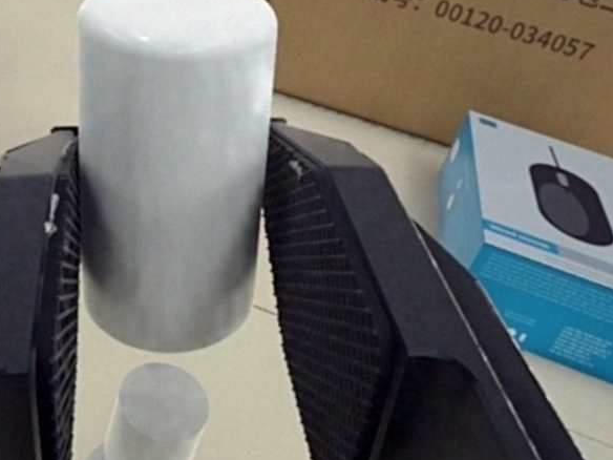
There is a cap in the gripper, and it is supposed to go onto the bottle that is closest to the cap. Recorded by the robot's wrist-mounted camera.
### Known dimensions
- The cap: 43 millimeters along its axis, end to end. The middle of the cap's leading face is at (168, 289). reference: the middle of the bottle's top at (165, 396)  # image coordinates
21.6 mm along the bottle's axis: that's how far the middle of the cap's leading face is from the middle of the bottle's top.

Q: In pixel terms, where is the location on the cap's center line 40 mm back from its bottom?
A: (177, 22)

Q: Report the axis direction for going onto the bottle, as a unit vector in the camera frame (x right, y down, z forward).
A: [-0.22, 0.85, 0.48]

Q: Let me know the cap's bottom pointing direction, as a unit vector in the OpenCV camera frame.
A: [-0.03, 0.89, 0.46]

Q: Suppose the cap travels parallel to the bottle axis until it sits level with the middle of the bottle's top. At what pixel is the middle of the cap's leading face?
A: (137, 390)

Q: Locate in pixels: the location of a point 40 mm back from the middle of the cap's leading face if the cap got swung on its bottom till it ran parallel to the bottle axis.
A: (244, 36)

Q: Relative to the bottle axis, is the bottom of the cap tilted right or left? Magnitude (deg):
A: Right, 11.3°

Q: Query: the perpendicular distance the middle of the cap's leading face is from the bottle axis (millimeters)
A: 4.4 mm
